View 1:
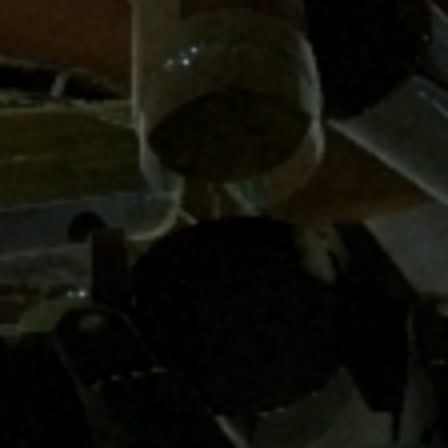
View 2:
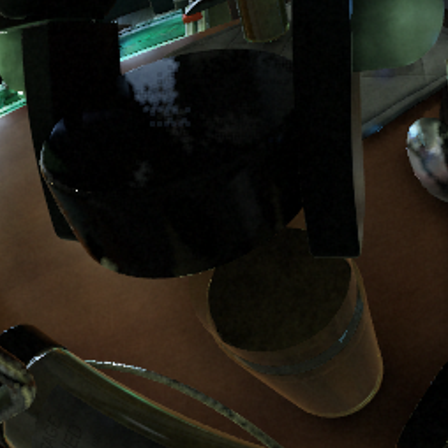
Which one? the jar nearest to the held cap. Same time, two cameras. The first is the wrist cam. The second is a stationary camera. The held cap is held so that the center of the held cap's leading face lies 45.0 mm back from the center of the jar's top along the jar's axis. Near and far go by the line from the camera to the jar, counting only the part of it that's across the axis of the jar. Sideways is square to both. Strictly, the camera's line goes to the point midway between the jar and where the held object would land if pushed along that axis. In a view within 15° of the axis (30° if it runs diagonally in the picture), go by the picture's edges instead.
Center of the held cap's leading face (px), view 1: (231, 298)
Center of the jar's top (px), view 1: (227, 128)
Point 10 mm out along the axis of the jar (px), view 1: (231, 161)
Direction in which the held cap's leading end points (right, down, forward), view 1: [-0.02, -0.71, 0.70]
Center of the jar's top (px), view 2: (276, 287)
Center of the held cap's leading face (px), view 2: (191, 174)
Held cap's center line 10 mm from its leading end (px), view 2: (174, 122)
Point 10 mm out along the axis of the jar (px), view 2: (265, 268)
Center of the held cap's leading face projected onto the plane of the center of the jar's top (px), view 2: (265, 295)
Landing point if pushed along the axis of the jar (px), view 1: (215, 136)
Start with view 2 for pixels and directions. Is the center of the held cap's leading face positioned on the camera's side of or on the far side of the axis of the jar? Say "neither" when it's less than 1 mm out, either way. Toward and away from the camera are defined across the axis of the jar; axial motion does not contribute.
neither
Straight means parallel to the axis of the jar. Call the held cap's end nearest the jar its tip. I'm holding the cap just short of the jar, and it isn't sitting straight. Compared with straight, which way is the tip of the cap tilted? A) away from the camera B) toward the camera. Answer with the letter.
B
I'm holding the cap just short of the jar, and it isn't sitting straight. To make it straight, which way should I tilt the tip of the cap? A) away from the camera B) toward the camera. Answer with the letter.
A
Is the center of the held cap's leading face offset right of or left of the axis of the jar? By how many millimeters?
Left, 3.5 mm
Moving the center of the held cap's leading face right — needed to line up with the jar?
Yes
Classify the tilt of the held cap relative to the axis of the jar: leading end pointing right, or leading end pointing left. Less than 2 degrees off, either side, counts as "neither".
Left
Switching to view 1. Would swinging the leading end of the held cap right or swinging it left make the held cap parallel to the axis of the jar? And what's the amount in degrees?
Right, 3 degrees
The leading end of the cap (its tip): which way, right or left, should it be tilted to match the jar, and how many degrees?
Right, 3°
